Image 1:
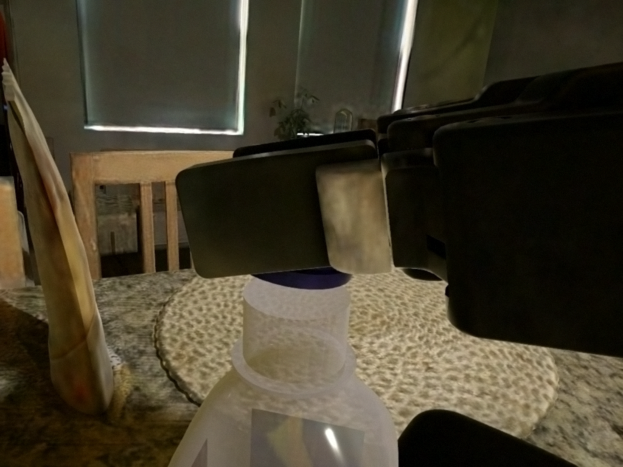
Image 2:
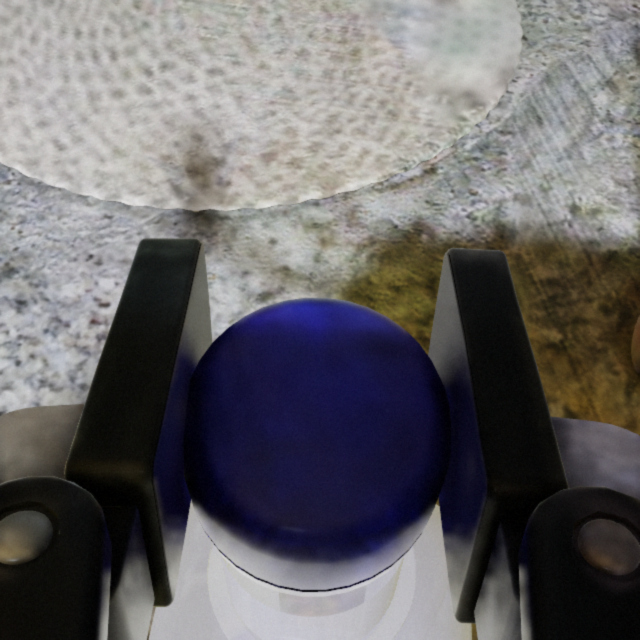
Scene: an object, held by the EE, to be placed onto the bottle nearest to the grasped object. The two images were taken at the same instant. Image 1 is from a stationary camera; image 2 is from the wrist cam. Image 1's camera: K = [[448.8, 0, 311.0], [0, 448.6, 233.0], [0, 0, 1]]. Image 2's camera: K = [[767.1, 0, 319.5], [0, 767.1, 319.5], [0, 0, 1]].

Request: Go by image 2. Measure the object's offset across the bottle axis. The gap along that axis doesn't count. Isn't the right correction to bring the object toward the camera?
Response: Yes
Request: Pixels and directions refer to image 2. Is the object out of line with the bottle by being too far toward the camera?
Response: No
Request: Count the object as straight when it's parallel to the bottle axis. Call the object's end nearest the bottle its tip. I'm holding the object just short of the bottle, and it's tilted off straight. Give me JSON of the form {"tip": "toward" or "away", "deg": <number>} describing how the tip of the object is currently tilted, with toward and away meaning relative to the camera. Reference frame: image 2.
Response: {"tip": "away", "deg": 7.9}
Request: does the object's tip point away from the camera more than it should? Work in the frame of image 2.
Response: yes
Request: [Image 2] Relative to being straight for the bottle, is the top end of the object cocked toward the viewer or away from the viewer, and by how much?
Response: Toward the viewer, 7.9°
